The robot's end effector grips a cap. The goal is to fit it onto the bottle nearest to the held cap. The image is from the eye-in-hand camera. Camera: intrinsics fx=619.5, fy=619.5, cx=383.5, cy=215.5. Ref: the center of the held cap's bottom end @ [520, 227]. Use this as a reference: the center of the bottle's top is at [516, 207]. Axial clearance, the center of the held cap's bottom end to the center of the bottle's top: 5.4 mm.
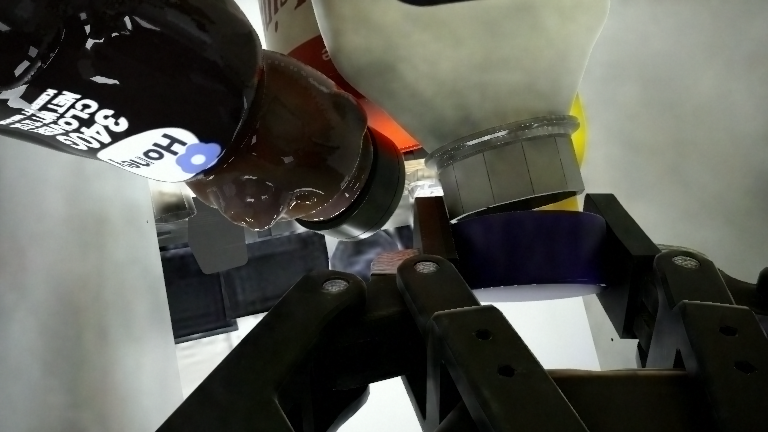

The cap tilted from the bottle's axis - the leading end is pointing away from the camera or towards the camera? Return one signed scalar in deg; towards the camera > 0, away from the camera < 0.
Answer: -8
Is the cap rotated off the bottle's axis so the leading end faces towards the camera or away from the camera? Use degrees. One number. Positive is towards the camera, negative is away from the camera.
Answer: -8
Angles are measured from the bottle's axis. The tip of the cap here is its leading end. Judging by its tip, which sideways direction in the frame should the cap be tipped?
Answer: Left
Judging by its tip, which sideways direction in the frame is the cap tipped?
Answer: Right
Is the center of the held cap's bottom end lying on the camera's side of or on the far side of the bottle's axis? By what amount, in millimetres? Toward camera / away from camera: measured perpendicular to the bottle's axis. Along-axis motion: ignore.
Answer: Unclear from this view: probably between 6.0 mm to the camera's side and 6.0 mm to the far side. A closer look or another angle would help.
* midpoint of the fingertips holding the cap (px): [510, 226]
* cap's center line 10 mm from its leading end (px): [522, 266]
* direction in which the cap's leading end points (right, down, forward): [-0.02, -0.97, 0.24]
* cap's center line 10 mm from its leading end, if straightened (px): [529, 266]
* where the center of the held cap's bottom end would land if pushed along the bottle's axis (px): [515, 206]
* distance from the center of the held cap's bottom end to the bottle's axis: 2.9 mm
